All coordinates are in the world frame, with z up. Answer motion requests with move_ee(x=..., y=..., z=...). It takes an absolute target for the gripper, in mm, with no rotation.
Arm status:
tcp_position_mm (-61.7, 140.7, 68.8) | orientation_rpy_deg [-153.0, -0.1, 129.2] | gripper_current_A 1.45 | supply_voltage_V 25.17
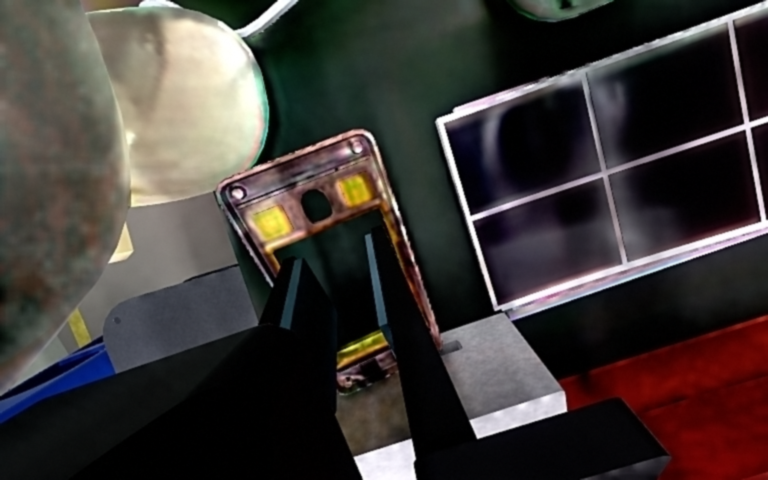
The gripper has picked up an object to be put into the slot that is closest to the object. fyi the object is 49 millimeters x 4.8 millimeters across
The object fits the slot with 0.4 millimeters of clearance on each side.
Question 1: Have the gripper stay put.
move_ee(x=-61.7, y=140.7, z=68.8)
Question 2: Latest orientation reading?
[-153.0, -0.1, 129.2]
